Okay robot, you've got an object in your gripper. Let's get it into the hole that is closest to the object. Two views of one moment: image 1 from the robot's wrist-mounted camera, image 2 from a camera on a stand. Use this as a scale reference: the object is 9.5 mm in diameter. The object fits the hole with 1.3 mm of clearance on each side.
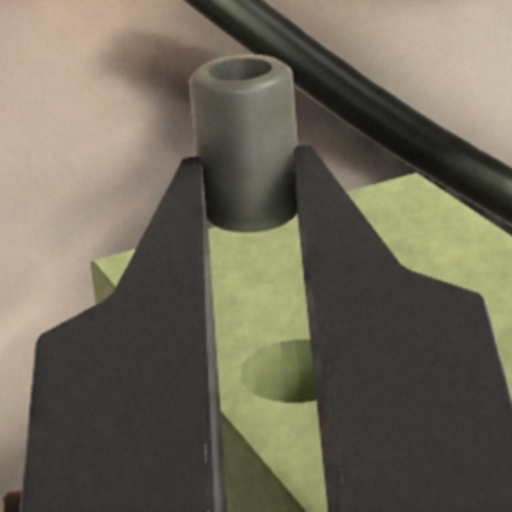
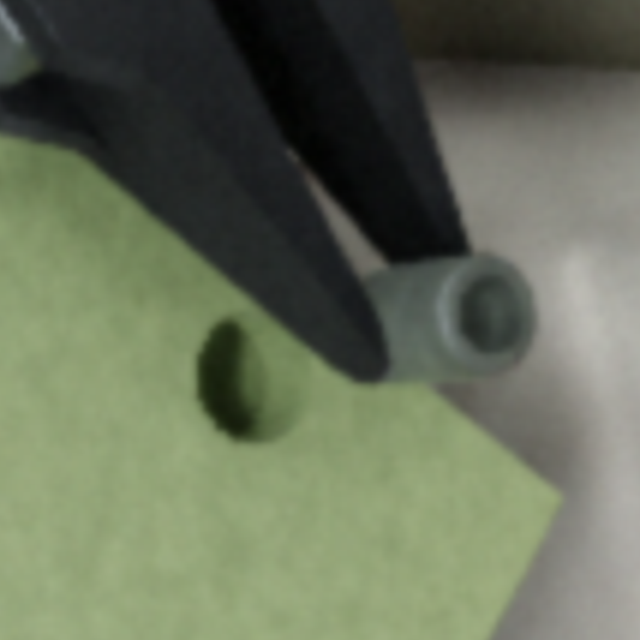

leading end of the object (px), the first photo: (252, 213)
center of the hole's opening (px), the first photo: (299, 369)
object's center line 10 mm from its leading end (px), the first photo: (244, 116)
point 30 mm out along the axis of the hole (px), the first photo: (278, 94)
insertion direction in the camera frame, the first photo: [0.08, 0.93, 0.36]
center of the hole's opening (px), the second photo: (255, 376)
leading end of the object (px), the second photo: (384, 326)
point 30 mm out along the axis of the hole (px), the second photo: (444, 359)
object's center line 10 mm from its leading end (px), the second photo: (455, 319)
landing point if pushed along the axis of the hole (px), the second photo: (273, 340)
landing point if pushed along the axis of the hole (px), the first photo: (267, 381)

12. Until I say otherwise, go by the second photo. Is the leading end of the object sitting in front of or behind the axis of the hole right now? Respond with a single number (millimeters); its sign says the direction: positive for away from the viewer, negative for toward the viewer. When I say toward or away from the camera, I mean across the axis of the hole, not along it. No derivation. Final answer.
2

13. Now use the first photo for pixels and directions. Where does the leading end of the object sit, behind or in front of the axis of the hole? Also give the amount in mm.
2 mm in front

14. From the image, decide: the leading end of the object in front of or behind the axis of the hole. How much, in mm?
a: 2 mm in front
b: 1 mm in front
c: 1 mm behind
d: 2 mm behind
a

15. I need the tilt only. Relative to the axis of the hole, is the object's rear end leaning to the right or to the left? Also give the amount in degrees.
0 degrees

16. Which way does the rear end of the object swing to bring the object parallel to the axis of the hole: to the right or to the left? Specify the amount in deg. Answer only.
0 degrees
